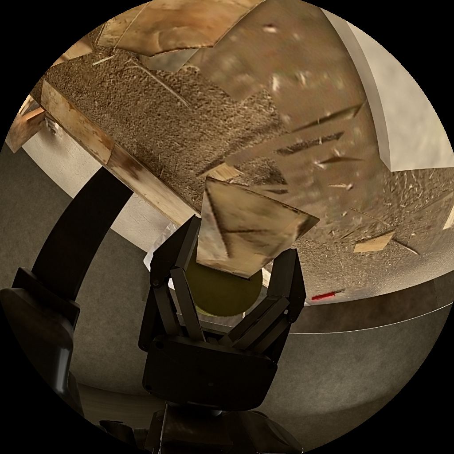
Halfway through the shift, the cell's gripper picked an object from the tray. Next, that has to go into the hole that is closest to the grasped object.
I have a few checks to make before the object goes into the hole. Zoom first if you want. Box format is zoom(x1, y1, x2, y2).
zoom(140, 140, 320, 320)
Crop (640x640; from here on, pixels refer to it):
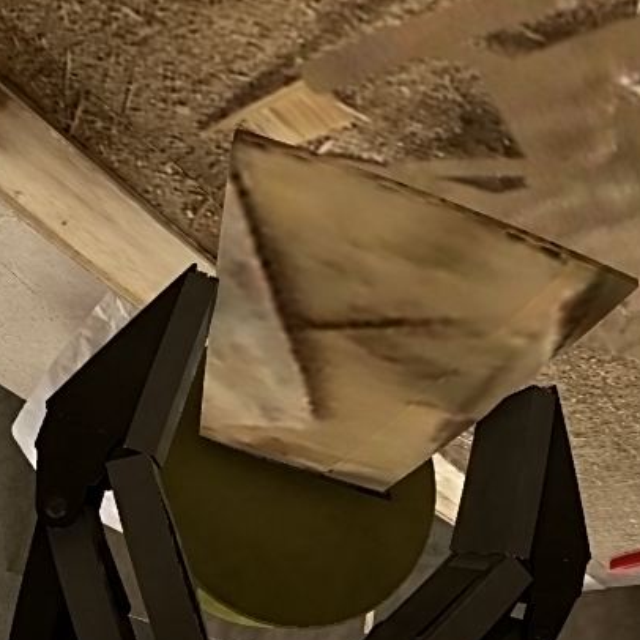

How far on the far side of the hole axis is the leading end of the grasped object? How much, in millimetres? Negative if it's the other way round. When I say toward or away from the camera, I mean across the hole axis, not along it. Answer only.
-7

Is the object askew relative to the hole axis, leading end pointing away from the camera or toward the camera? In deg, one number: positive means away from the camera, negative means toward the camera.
2
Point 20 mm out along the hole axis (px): [333, 454]
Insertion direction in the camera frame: [-0.41, 0.45, 0.79]

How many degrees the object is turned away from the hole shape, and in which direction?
2° clockwise

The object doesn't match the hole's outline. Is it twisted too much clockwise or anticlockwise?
clockwise

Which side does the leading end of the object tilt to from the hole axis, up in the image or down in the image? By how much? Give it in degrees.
Down, 11°
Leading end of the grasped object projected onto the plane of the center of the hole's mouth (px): [284, 468]
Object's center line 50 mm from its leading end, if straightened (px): [374, 414]
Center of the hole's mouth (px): [305, 469]
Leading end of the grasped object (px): [293, 462]
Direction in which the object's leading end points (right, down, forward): [-0.28, 0.60, 0.75]
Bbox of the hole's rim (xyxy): [210, 431, 391, 501]
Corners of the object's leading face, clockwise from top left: [201, 430], [383, 485], [382, 491], [199, 436]
